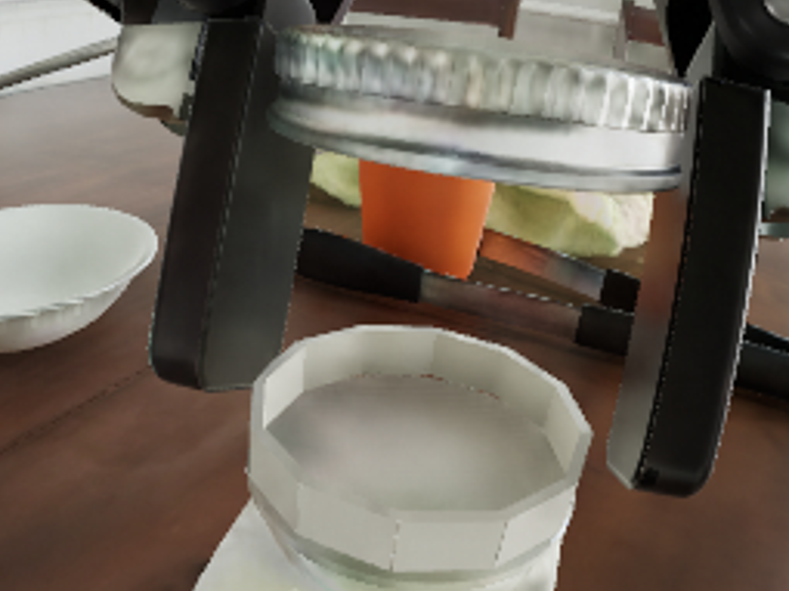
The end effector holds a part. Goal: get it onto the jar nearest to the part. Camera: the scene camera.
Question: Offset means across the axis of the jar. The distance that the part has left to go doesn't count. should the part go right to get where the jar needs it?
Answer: no

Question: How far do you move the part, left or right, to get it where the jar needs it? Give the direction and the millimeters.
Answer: 2.1 mm left

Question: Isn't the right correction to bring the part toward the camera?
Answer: Yes

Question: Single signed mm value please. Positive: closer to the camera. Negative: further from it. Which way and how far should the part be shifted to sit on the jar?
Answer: 9.4
